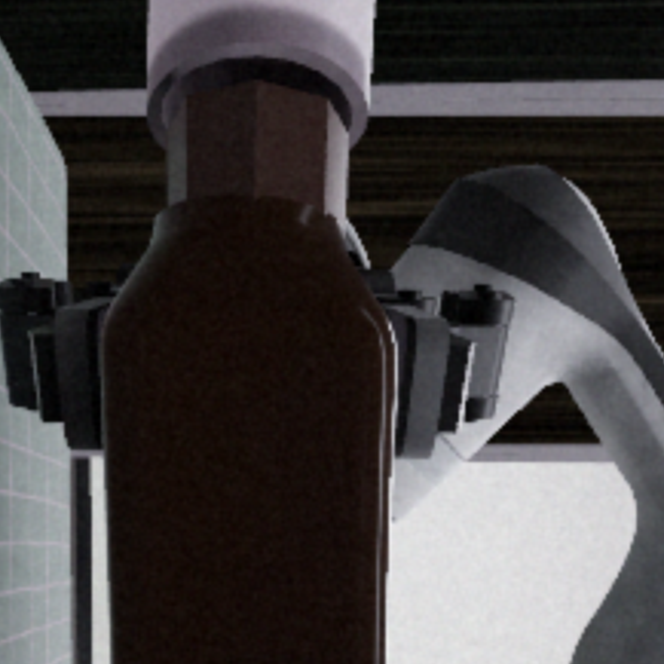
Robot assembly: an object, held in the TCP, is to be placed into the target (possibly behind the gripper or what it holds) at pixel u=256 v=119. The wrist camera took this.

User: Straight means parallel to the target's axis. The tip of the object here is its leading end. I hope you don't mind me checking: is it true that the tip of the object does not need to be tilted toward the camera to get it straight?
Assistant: Yes
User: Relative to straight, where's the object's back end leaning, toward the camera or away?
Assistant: It's leaning away from the camera.
